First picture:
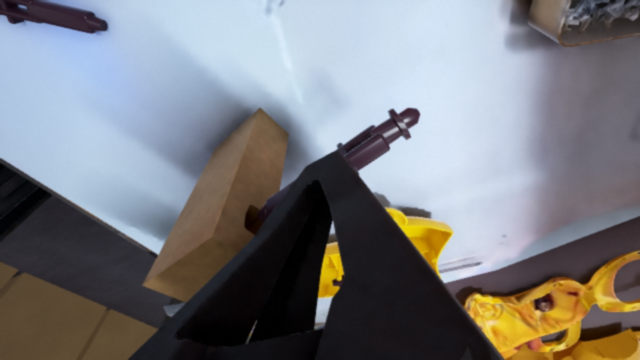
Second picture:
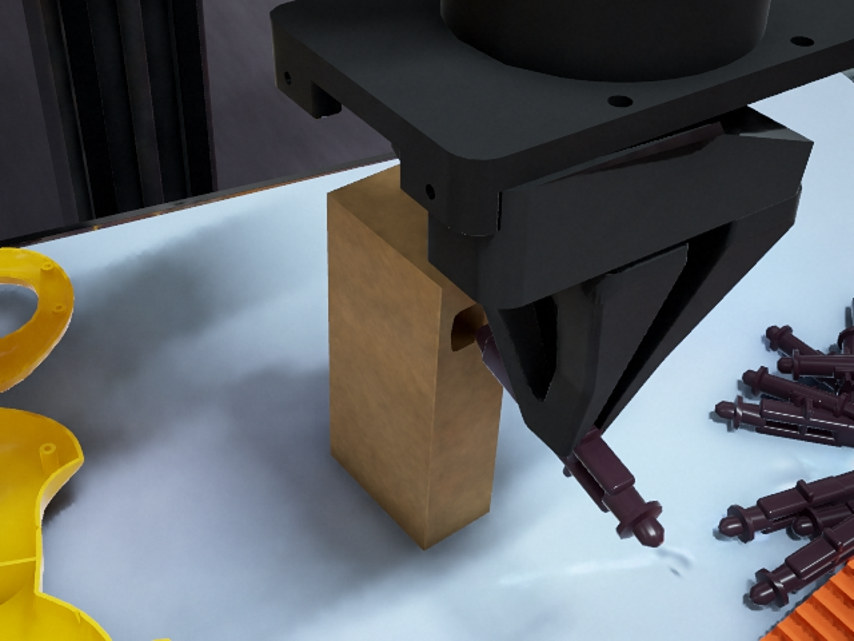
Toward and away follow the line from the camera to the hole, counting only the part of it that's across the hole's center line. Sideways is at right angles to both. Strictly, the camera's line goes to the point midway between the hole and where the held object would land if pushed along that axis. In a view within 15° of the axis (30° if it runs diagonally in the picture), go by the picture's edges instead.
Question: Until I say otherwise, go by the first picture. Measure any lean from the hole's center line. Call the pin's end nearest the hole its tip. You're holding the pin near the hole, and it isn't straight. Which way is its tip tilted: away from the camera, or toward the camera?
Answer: toward
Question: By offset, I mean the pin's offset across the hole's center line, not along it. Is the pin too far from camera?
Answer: No
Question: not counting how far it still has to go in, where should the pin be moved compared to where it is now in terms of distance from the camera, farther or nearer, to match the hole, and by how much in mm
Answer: farther, 1.9 mm
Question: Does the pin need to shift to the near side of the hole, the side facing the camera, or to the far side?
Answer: far
